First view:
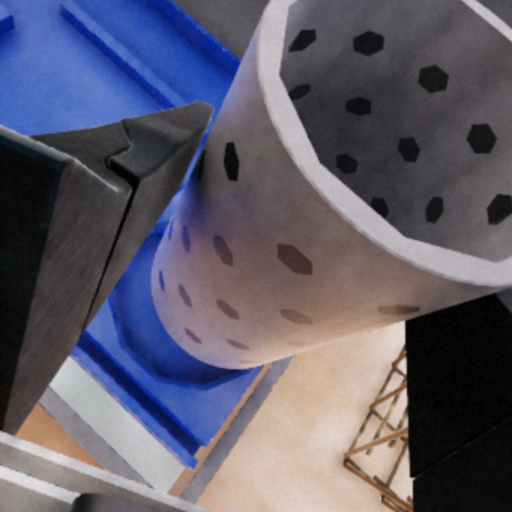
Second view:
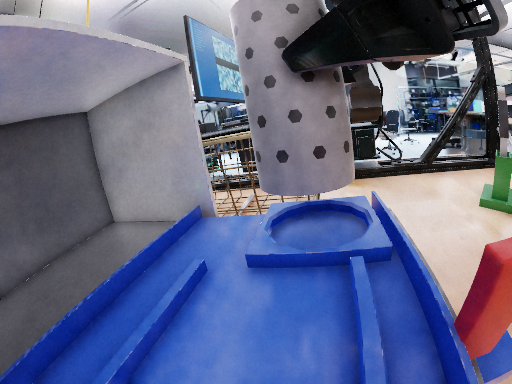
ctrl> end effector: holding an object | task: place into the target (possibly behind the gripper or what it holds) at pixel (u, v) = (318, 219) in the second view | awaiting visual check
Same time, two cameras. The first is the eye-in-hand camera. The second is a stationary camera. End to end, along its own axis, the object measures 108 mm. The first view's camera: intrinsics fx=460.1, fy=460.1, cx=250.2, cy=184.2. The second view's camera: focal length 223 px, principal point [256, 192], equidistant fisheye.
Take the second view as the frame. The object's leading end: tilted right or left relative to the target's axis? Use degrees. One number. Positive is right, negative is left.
0

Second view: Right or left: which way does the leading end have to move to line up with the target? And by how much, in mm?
Right, 4.5 mm

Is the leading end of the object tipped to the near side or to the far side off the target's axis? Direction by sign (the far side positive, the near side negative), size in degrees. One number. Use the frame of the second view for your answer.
0

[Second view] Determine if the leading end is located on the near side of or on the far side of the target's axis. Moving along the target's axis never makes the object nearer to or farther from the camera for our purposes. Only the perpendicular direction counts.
Far side

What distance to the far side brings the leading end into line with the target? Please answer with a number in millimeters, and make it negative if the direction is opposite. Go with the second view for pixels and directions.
-5.6

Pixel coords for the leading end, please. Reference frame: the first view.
[235, 280]

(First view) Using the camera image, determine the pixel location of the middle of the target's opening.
[199, 296]

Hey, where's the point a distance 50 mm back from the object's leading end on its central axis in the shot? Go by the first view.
[290, 229]

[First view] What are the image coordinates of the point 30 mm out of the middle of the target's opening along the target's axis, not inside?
[219, 274]

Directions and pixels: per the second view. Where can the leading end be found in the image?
[307, 180]

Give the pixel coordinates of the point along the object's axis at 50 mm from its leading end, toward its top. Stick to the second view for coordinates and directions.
[295, 96]

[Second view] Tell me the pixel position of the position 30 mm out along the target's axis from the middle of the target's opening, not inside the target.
[314, 172]

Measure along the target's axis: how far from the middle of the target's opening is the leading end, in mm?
24.3 mm

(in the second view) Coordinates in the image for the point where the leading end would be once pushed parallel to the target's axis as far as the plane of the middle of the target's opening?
[311, 216]

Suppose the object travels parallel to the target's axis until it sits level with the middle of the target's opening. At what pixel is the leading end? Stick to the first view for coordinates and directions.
[217, 296]
